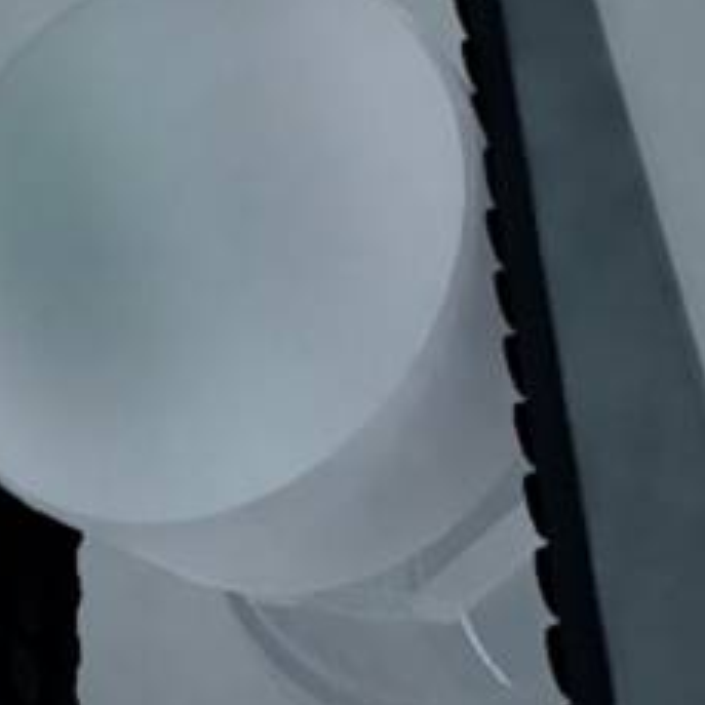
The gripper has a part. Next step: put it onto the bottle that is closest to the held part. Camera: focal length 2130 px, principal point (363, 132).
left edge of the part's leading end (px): (69, 348)
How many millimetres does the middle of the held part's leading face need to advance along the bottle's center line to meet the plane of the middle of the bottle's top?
Hard to tell from nearly end-on: roughly 0 to 11 mm. A side view would help.
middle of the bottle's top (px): (353, 400)
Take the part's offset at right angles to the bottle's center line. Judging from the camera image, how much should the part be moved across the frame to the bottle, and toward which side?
1.8 mm toward the right
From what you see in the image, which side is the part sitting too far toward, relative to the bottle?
The left
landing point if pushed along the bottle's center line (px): (325, 339)
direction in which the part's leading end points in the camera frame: [0.35, 0.38, 0.86]
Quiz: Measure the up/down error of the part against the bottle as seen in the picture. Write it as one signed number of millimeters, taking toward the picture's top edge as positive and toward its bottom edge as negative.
+3.9 mm
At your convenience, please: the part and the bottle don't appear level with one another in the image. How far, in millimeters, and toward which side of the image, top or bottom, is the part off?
Toward the top, 3.9 mm
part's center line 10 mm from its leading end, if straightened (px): (276, 297)
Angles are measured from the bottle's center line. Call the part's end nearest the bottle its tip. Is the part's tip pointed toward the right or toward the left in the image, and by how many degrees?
Toward the right, 11°
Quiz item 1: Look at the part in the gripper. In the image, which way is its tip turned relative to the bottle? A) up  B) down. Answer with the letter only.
B
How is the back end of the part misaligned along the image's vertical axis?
Tilted up
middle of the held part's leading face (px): (309, 326)
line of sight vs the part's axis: 29°
